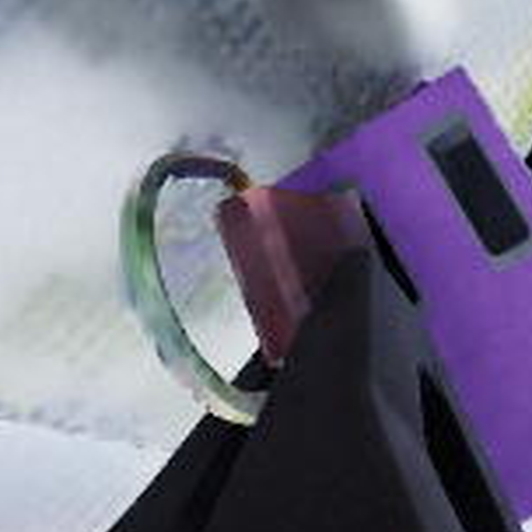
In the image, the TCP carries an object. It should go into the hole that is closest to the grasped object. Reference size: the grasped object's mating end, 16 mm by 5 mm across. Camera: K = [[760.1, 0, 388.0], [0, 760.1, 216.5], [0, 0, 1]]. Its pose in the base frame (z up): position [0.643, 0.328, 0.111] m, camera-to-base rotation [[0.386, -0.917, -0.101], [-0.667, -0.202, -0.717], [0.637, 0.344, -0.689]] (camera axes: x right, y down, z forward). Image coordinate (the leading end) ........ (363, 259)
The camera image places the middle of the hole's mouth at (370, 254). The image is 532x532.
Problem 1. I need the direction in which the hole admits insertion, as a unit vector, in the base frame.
[0.00, -0.85, -0.53]

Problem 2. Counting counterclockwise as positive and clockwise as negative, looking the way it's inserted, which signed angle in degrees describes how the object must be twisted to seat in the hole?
8.4°

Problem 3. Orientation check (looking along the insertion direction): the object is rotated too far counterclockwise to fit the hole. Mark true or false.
False

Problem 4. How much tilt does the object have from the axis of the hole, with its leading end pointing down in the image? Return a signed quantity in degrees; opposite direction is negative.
0.5

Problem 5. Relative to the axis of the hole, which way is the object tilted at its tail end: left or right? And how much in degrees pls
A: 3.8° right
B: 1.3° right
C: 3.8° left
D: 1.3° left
C

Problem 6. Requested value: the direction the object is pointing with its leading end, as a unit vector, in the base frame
[0.02, -0.88, -0.47]
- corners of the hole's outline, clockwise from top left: (319, 209), (356, 186), (422, 300), (383, 322)
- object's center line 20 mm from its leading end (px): (299, 270)

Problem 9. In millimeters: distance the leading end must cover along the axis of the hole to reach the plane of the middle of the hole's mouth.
Hard to tell from nearly end-on: about 0 to 11 mm. A side view would settle it.
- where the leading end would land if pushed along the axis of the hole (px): (369, 257)
